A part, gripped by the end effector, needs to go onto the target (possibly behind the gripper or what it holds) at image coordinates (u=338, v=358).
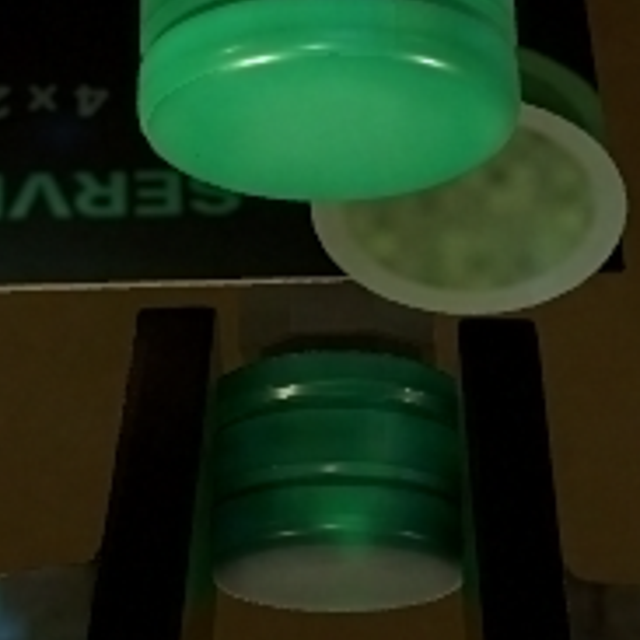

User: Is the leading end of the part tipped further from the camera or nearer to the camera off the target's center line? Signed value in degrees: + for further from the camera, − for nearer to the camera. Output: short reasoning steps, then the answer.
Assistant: Leading end at [337, 399]
10 mm back along its center line: [336, 501]
If it were straight, that would be at [339, 505]
The difference has a component of 2.6 px nearer to the camera
At about 2.12 px/mm, that's 2.6 / 2.12 = 1.2 mm
Its back end leans asin(1.2 / 10) = 7° that way, so its leading end points further from the camera
Final answer: 7
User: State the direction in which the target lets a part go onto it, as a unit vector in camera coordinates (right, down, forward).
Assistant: [0.00, -0.91, 0.41]
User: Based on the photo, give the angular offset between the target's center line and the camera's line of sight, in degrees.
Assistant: 74°
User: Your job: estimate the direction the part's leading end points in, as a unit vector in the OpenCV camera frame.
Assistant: [0.03, -0.85, 0.52]
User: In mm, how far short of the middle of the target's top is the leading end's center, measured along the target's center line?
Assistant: 5.1 mm
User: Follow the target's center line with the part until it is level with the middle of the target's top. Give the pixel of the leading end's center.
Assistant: [336, 347]
